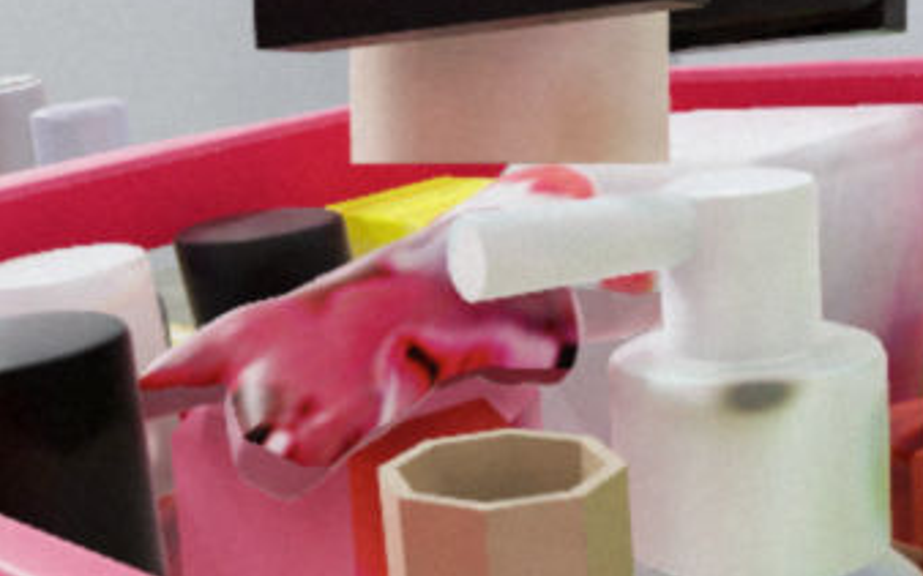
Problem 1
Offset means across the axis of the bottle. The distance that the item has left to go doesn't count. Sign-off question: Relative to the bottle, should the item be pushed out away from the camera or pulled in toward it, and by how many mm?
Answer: Out away from the camera, 2.7 mm

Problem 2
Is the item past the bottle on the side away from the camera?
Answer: No

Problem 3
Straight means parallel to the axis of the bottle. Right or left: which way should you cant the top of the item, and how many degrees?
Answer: Left, 6 degrees

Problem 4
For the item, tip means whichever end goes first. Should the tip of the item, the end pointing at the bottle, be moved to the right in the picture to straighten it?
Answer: Yes

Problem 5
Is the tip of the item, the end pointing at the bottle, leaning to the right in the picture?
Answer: No

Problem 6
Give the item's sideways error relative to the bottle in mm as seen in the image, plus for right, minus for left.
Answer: +2.6 mm

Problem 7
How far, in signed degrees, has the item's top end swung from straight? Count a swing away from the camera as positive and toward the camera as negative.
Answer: +9°

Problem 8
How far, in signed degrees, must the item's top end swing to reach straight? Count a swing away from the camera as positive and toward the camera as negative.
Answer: -9°

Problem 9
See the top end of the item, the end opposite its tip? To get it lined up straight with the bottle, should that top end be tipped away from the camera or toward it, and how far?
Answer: Toward the camera, 9 degrees.
